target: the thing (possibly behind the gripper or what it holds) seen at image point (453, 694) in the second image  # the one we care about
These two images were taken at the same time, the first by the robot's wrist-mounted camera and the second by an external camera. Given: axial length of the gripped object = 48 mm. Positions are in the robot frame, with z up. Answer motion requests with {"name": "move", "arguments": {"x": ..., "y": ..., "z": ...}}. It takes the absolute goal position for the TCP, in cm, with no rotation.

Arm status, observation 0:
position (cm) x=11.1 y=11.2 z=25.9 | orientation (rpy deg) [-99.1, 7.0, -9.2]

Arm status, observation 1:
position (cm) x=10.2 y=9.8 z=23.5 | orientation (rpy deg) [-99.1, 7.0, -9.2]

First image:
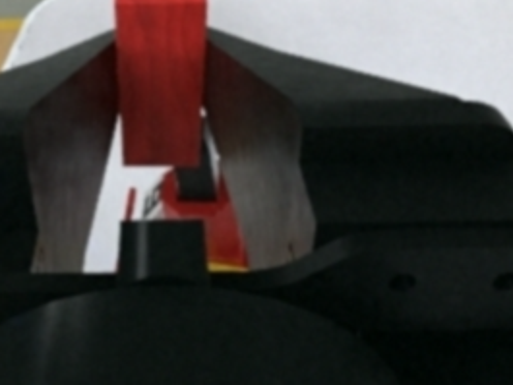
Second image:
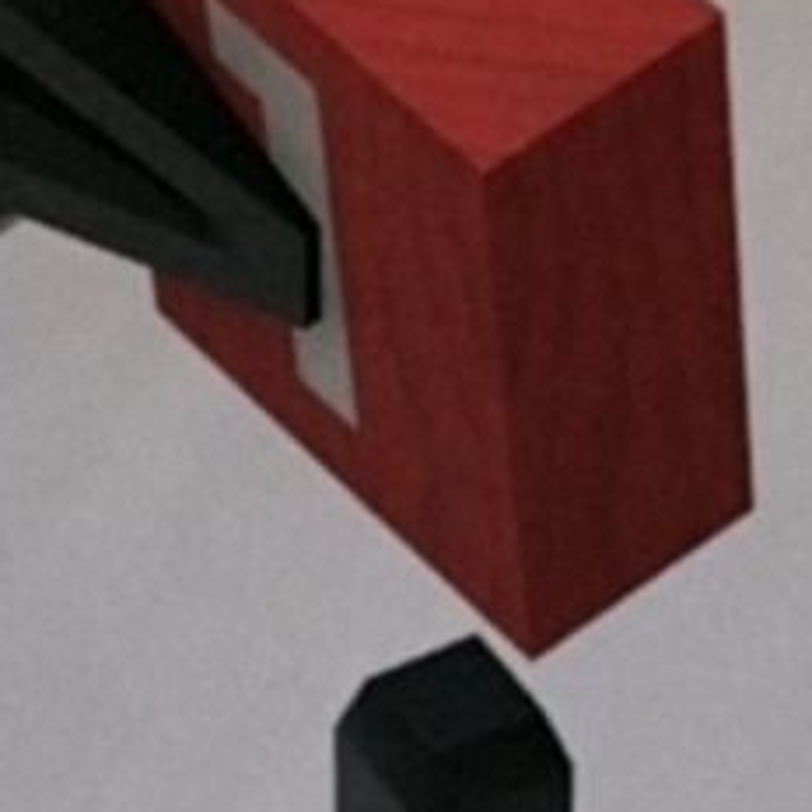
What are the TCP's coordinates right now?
x=10.2 y=9.8 z=23.5
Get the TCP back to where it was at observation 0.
{"name": "move", "arguments": {"x": 11.1, "y": 11.2, "z": 25.9}}
